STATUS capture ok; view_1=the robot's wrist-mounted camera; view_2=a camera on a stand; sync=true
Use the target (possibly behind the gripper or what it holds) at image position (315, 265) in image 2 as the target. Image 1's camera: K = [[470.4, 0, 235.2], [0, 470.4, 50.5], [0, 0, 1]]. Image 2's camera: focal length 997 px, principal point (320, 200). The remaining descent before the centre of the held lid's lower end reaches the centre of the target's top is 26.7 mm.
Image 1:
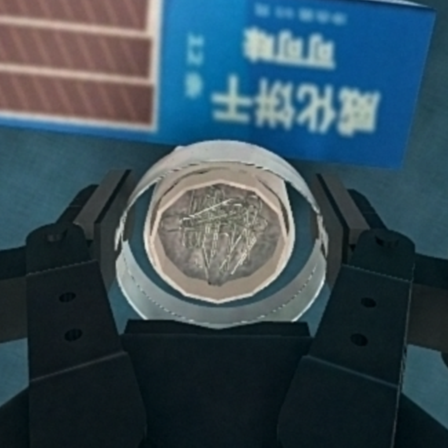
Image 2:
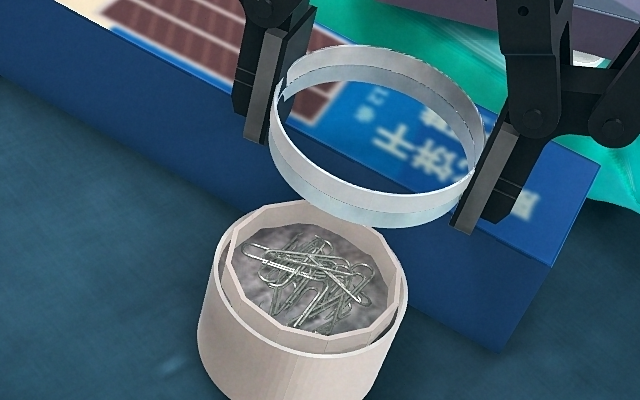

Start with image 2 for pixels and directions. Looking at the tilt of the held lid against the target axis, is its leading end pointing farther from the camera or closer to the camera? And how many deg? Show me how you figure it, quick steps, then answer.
Leading end at (369, 149)
10 mm back along its center line: (378, 123)
If it were straight, that would be at (379, 123)
The difference has a component of 0.8 px closer to the camera
At about 2.33 px/mm, that's 0.8 / 2.33 = 0.3 mm
Its back end leans asin(0.3 / 10) = 2° that way, so its leading end points farther from the camera
Answer: 2° farther

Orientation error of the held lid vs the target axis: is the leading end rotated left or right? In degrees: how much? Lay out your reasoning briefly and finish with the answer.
Leading end at (369, 149)
10 mm back along its center line: (378, 123)
If it were straight, that would be at (379, 123)
The difference has a component of 0.5 px left
At about 3.69 px/mm, that's 0.5 / 3.69 = 0.1 mm
Its back end leans asin(0.1 / 10) = 1° that way, so its leading end points right
Answer: 1° right

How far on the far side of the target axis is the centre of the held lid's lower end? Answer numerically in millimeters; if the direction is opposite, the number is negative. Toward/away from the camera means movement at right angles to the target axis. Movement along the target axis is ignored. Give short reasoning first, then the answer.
Image 2: leading end at (369, 149), target at (315, 265)
Image 1: leading end at (222, 228), target at (219, 243)
Let g be the gap along the axis, d the offset away from image 2's camera, and s the offset to the right in image 2
s ≈ 3.6 mm
In image 2 it looks 35.2 mm out along the axis: 0.67 g + 0.74 d - 0.01 s = 35.2
In image 1 it looks -4.2 mm out along the axis: 0.57 g - 0.82 d - 0.1 s = -4.2
Solving: g = 26.8 mm, d = 23.3 mm
Answer: +23.3
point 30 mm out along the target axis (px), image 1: (218, 304)
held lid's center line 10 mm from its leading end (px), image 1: (221, 250)
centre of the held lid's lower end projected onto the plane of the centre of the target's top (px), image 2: (346, 214)
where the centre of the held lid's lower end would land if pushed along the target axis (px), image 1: (222, 183)

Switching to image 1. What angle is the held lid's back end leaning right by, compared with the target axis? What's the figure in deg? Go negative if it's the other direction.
-1
